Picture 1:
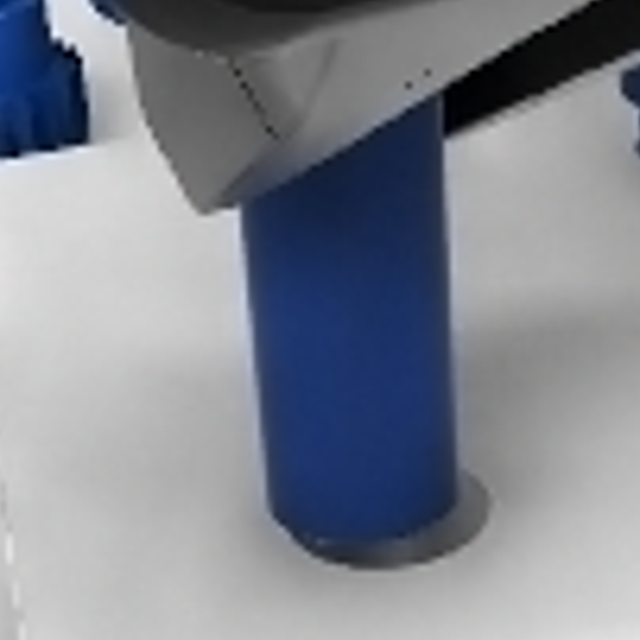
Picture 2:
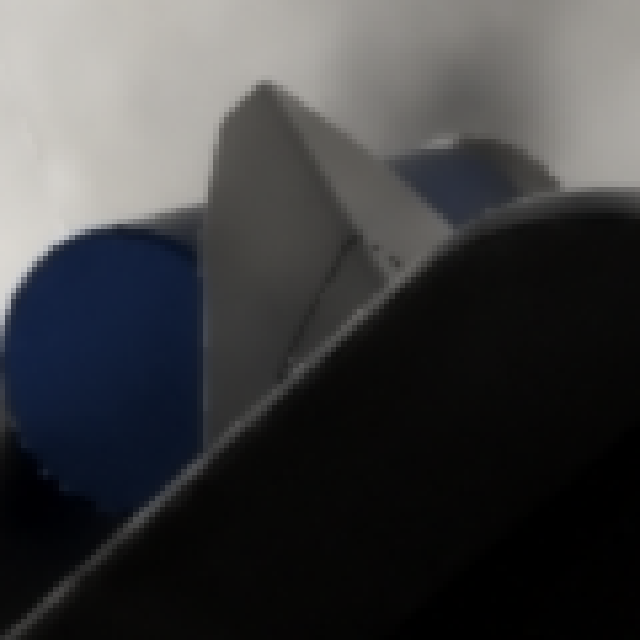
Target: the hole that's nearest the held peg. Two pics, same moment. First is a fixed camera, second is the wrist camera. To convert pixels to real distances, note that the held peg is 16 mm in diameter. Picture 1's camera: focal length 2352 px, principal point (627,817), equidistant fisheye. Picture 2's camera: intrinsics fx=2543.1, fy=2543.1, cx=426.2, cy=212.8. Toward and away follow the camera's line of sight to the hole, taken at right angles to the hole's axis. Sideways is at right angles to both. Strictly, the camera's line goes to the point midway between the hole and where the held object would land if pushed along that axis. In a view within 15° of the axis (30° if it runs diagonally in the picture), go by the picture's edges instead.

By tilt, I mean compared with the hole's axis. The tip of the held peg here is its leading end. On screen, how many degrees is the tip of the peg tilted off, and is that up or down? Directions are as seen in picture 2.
4°, down
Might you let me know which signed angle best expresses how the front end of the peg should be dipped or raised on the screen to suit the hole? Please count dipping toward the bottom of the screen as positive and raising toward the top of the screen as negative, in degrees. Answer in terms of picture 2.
-4°
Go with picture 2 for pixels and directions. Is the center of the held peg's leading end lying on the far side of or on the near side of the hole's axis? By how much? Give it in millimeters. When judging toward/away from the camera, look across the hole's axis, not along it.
1.8 mm to the far side
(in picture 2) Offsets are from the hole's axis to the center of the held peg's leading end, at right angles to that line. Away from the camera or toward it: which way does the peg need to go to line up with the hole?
toward
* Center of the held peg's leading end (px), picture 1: (364,498)
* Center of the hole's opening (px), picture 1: (388,507)
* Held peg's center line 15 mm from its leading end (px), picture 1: (352,334)
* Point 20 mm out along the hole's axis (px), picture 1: (372,296)
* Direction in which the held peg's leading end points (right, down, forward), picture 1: [0.01, 0.79, 0.61]
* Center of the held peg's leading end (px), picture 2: (443,258)
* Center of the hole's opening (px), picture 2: (472,252)
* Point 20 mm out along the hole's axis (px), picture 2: (370,312)
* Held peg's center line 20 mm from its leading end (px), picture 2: (334,297)
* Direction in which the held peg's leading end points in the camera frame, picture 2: [0.36, -0.11, 0.93]
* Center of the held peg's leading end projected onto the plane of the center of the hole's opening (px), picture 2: (448,255)
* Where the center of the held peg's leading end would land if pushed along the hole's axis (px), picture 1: (365,509)
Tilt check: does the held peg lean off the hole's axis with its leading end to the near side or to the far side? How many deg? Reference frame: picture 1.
4 degrees to the near side
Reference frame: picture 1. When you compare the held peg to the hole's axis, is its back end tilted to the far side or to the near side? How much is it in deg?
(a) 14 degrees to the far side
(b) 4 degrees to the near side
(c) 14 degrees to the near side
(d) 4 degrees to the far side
d
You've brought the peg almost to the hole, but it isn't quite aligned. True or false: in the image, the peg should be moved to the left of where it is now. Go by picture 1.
False
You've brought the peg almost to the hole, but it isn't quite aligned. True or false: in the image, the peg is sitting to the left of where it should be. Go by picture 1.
True
